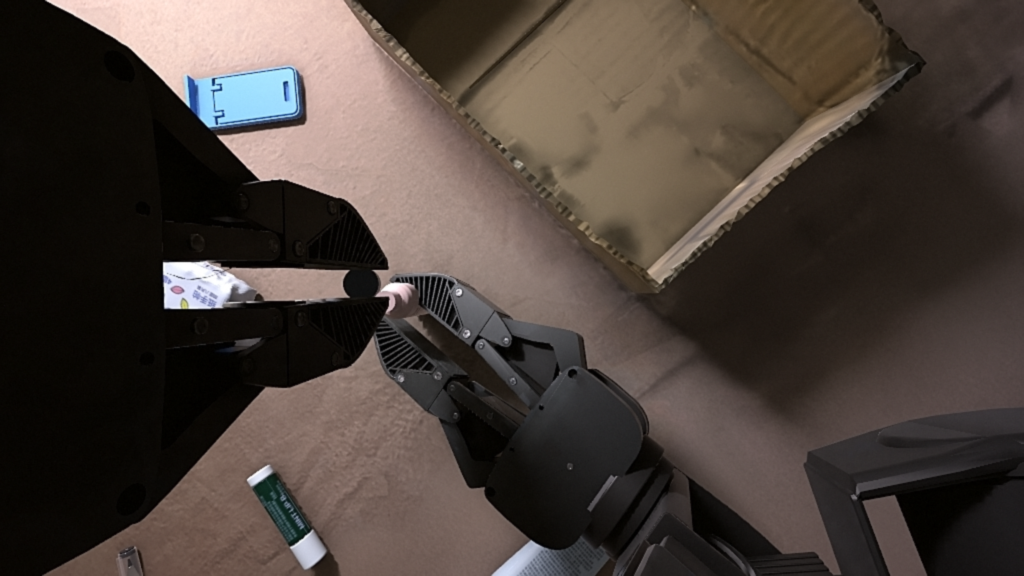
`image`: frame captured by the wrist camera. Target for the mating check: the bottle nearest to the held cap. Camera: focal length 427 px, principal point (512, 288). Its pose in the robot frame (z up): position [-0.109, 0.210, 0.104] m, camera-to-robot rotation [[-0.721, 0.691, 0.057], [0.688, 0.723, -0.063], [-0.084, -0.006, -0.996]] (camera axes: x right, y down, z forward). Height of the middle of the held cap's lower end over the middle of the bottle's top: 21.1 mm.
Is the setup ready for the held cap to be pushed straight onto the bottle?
Not yet. Swing the held cap's rear end 17 deg away from the viewer, pivoting on its leading end. Move the held cap 8.9 mm toward the bottom of the picture and 1.5 mm toward the viewer. Then slide it straight on.
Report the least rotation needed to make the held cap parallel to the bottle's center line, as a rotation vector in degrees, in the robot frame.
[12, 12, 0]
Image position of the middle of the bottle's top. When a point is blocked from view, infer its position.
(384, 301)
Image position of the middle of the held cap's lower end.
(364, 284)
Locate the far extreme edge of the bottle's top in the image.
(374, 301)
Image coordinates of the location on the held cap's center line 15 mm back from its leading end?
(360, 283)
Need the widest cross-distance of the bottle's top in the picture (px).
22 px
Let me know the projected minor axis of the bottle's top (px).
21 px
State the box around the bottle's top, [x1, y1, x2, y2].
[374, 290, 395, 312]
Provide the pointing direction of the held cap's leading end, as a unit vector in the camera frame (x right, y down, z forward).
[-0.22, 0.00, 0.98]
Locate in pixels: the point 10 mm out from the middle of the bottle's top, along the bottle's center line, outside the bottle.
(377, 302)
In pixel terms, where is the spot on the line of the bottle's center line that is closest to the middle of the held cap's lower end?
(367, 302)
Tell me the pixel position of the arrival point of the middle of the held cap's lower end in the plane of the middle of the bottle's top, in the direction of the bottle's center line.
(381, 284)
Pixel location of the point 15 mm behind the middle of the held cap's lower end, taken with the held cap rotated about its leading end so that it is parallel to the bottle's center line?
(350, 283)
